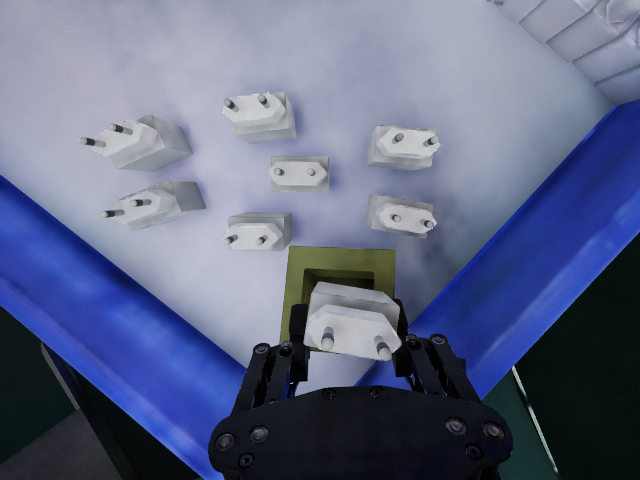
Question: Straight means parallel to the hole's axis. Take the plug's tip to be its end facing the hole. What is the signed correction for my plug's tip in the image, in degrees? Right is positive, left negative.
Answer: 8°

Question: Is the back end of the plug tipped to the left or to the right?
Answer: right

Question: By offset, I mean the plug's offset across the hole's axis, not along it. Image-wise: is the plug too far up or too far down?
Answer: Too far down

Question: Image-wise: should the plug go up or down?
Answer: Up

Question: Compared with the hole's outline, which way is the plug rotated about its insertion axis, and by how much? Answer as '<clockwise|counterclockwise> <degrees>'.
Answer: clockwise 6

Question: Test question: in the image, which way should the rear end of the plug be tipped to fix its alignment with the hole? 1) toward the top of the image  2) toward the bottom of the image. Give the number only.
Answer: 1

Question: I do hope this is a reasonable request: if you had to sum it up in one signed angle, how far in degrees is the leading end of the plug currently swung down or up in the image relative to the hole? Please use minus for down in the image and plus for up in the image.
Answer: +12°

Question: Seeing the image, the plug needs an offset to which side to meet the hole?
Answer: The left

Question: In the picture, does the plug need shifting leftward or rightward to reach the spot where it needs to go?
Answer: It needs shifting leftward.
